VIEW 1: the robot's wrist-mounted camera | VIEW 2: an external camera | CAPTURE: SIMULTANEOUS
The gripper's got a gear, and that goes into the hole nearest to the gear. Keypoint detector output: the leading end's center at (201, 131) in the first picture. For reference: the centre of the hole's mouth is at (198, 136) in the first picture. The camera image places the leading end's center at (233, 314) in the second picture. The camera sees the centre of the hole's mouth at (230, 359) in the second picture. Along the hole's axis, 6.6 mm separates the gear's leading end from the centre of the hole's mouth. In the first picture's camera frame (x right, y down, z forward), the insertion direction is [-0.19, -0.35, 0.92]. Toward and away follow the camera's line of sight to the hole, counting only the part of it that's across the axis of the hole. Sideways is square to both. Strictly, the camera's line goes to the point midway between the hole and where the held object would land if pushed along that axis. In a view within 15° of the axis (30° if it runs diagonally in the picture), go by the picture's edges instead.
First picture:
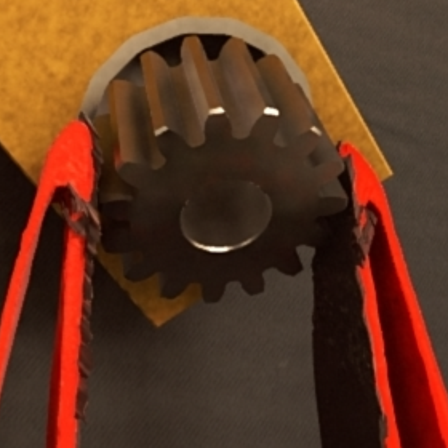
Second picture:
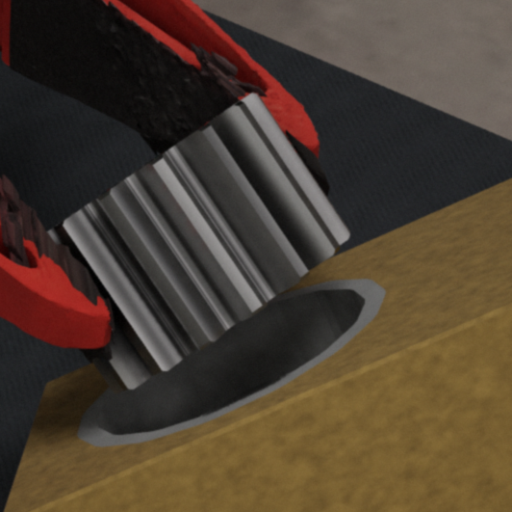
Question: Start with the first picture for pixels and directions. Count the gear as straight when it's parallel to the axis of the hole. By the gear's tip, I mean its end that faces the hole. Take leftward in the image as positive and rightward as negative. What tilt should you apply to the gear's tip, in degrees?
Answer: 7°
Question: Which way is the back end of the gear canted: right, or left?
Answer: It's canted left.
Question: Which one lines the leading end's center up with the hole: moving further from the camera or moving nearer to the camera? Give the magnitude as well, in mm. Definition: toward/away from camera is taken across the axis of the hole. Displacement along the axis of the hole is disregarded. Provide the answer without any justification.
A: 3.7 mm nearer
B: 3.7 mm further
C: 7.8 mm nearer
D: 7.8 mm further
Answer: B
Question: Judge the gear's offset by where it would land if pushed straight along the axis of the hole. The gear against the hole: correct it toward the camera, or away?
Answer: away
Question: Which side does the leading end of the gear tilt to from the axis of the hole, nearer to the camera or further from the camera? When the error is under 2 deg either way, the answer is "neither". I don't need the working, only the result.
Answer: nearer
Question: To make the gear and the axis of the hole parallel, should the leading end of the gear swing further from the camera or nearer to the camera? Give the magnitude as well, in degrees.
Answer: 11 deg further
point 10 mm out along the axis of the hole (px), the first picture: (208, 155)
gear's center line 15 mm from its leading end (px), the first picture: (214, 177)
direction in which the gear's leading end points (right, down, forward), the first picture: [-0.16, -0.55, 0.82]
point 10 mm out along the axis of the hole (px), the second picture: (201, 301)
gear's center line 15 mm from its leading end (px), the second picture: (176, 230)
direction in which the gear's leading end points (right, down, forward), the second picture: [0.56, 0.82, 0.11]
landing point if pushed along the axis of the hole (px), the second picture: (251, 352)
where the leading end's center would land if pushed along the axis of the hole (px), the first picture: (195, 119)
